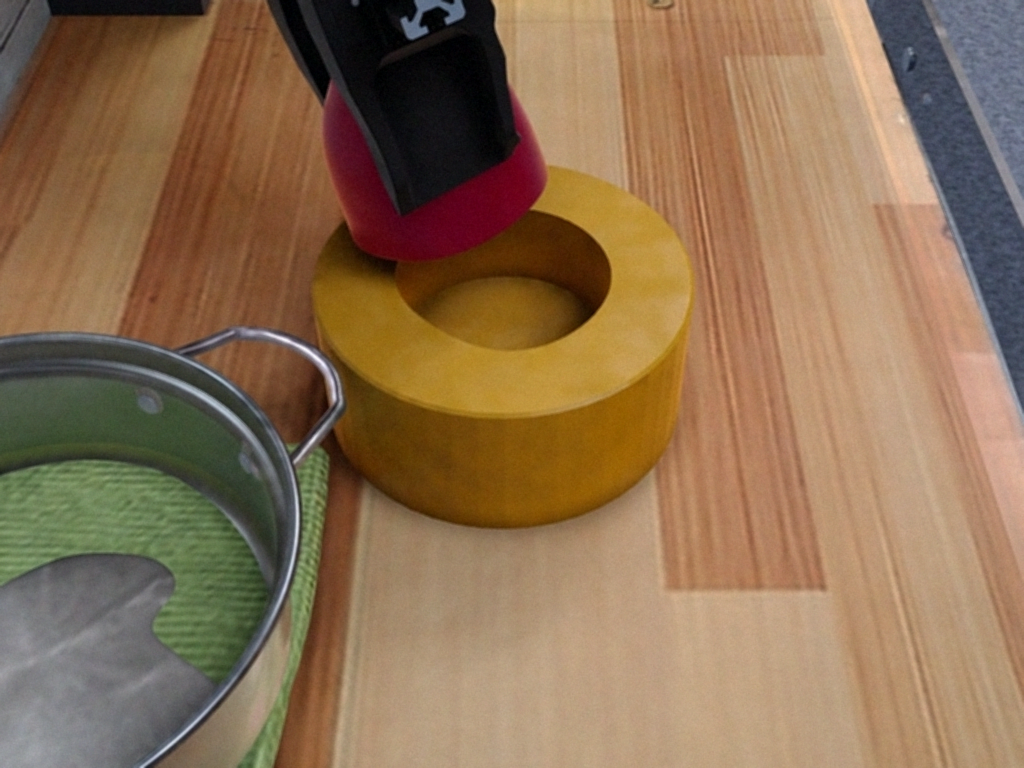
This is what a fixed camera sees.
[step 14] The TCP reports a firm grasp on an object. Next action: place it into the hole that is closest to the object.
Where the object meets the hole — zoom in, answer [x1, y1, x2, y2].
[200, 0, 730, 530]
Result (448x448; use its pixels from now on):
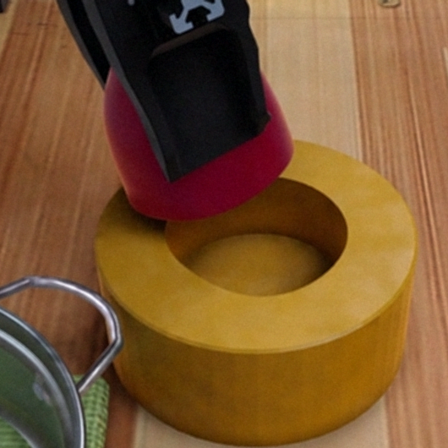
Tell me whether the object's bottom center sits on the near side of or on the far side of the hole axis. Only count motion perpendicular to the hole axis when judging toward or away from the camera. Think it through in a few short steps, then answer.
Bottom at [211, 173], hole at [256, 231]
Gap along the axis ≈ 7.5 mm
Pushed straight in, it lands at [212, 197]
Its miss has a component of 35.3 px to the far side
Scale that way ≈ 2.71 px/mm
Offset = 35.3 / 2.71 = 13.0 mm
Final answer: Far side
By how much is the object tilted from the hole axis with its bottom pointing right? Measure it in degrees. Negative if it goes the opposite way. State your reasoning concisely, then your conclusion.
Bottom at [211, 173]
10 mm back along its center line: [196, 137]
If it were straight, that would be at [209, 139]
The difference has a component of 12.9 px left
At about 4.27 px/mm, that's 12.9 / 4.27 = 3.0 mm
Its rear end leans asin(3.0 / 10) = 17° that way, so its bottom points right
Final answer: +17
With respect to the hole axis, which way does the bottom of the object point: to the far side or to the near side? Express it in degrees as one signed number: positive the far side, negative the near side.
-11
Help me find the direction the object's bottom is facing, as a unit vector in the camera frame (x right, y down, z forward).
[0.31, 0.76, 0.57]
